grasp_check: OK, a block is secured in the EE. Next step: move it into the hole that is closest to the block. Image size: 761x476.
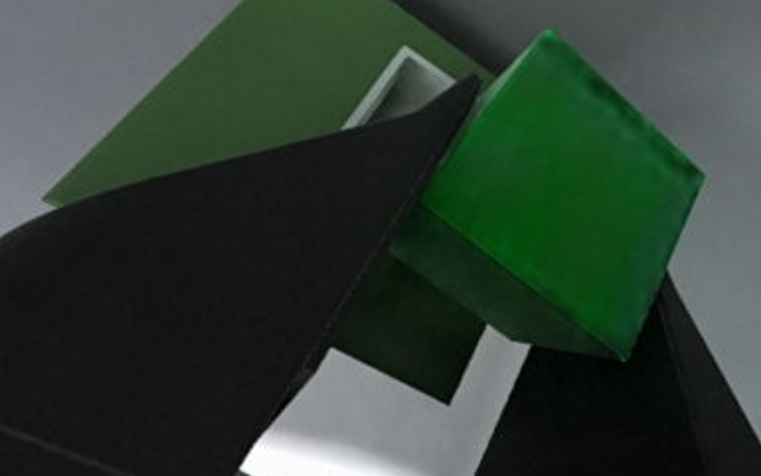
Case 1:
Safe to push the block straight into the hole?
No. Roll the block 6° counterclockwise, as seen from its rear end. Move the block 11 mm left and 15 mm up in the image. Then guide it straight in.

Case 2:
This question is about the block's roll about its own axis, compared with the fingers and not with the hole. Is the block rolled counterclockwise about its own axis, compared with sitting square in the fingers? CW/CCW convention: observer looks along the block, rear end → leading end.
No

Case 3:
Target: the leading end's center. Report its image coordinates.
(488, 222)

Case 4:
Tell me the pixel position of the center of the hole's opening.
(439, 161)

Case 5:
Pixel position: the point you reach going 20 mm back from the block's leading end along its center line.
(528, 207)

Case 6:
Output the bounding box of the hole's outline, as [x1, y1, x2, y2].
[315, 55, 537, 274]

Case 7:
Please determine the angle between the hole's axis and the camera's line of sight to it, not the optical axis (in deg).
24°

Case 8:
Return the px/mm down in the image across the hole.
4.0

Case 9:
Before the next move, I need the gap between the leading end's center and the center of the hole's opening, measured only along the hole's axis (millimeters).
4 mm

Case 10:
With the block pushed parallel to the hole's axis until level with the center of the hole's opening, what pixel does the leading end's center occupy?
(481, 225)

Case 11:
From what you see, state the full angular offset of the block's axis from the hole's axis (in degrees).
1°
